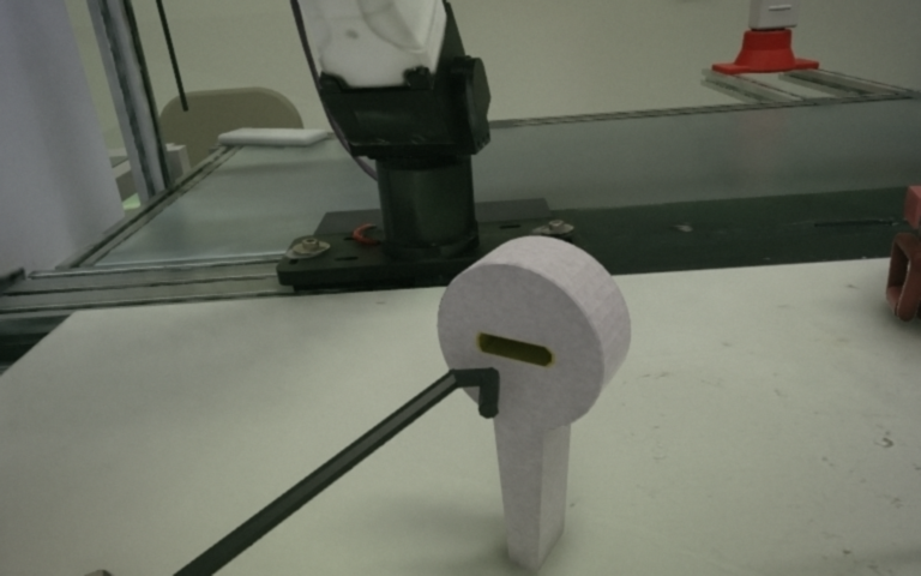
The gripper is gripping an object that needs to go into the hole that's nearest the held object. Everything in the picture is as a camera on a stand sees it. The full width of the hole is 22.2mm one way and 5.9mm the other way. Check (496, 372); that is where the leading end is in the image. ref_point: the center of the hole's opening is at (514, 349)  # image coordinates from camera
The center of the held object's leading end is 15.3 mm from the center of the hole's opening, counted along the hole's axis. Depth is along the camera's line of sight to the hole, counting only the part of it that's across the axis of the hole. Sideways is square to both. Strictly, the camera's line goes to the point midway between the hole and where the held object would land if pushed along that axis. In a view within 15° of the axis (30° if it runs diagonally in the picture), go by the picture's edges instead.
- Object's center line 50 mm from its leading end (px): (337, 495)
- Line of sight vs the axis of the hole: 40 degrees
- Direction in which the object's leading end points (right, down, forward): [0.70, -0.46, 0.55]
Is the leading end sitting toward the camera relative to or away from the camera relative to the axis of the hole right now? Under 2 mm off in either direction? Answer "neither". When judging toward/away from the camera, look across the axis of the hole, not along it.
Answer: Toward
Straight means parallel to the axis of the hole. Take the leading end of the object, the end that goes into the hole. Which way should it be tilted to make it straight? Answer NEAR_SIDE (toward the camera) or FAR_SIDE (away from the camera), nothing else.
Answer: FAR_SIDE
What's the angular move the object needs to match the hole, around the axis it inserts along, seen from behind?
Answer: 5 degrees clockwise
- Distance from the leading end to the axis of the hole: 3.5 mm
